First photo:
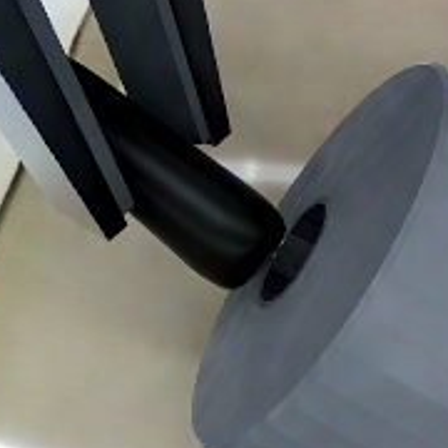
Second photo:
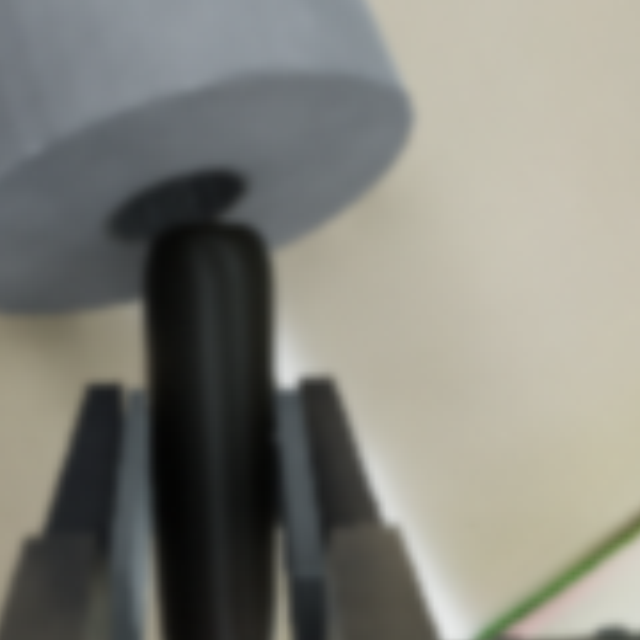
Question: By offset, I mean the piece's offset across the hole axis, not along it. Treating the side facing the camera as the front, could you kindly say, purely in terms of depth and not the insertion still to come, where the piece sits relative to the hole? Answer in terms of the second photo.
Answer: Behind it
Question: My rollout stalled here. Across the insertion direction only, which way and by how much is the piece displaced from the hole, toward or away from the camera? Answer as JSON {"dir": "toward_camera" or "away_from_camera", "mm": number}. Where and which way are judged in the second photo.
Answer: {"dir": "away_from_camera", "mm": 2.5}
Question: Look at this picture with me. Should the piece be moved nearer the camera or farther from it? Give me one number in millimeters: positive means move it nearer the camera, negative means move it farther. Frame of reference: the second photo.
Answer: +2.5 mm
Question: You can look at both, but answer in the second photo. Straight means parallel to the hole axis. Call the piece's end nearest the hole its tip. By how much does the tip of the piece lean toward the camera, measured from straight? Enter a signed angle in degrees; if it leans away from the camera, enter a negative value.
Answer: 11.7°
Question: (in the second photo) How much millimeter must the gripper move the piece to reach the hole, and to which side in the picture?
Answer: 2.5 mm to the left
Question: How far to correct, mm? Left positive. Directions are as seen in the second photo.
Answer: 2.5 mm
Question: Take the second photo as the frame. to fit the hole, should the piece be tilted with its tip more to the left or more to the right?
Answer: left
